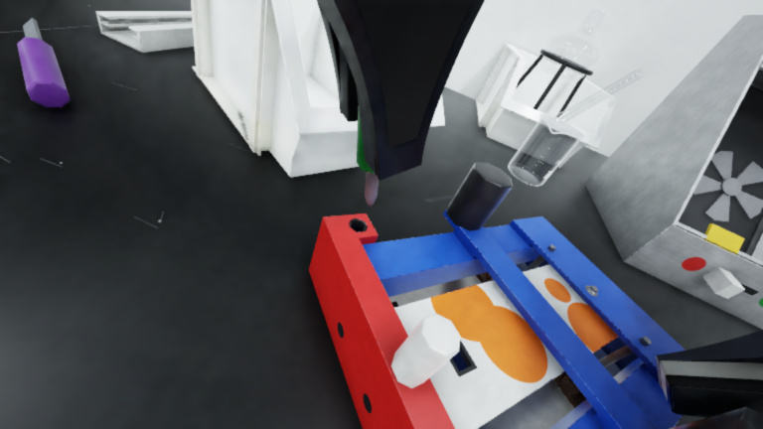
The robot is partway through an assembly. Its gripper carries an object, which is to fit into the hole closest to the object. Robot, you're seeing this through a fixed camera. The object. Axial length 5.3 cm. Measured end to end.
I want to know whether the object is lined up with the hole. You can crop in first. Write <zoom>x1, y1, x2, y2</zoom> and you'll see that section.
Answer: <zoom>310, 140, 420, 250</zoom>
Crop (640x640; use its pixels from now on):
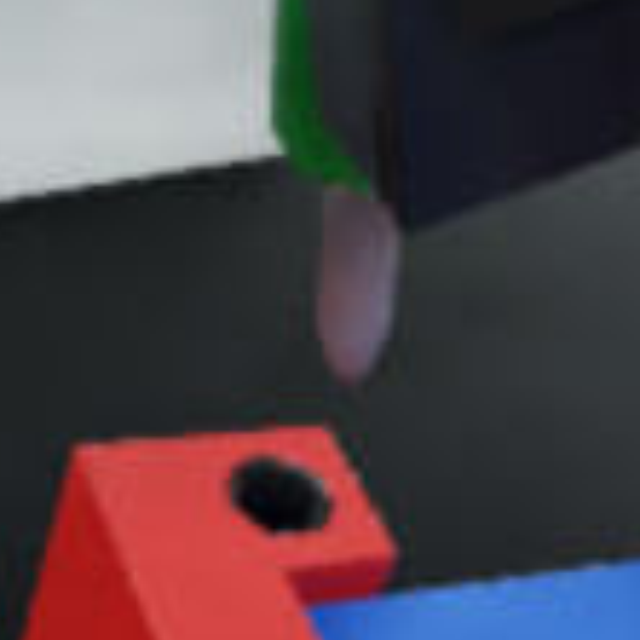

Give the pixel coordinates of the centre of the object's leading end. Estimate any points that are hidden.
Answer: [349, 370]

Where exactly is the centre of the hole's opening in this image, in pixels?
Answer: [281, 494]

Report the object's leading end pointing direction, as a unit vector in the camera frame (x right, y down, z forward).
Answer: [-0.09, 0.70, 0.71]

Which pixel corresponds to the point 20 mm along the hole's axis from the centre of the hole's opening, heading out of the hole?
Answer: [349, 317]

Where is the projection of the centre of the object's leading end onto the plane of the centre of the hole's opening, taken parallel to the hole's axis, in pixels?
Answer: [322, 439]

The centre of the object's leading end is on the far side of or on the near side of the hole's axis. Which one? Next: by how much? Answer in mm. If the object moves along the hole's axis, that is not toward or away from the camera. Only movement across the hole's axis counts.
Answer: far side, 8.9 mm

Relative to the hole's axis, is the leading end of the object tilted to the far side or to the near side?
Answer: far side

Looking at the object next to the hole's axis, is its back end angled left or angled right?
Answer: left

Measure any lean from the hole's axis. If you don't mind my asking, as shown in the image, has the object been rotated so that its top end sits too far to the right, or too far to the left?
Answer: Its top end sits 12° too far to the left.

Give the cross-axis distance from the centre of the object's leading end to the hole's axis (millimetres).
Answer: 9.1 mm
